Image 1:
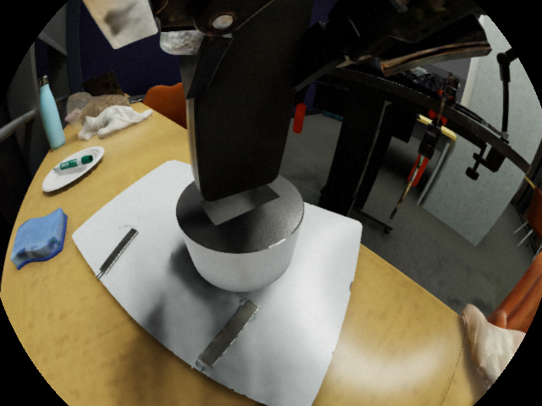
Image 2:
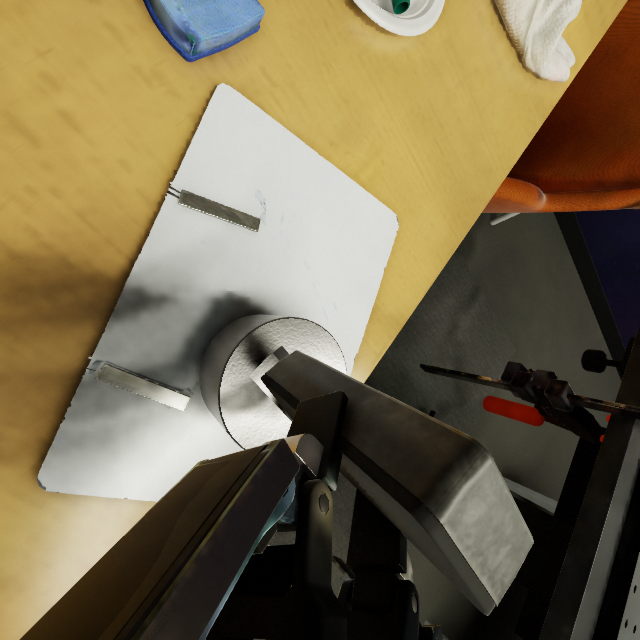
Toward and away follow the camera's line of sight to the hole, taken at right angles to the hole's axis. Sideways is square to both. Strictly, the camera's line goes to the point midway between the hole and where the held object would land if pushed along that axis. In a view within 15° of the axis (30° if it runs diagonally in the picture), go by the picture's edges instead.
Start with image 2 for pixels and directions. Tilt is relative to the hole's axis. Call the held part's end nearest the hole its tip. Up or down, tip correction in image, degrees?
Down 5°
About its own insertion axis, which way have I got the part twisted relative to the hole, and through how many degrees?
Clockwise, through 4 degrees.
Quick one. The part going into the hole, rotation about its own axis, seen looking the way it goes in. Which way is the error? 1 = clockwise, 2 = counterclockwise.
1
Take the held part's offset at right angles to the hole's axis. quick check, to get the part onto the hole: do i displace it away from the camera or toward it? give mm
away from the camera, 4.8 mm
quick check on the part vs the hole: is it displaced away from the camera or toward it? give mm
toward the camera, 4.8 mm
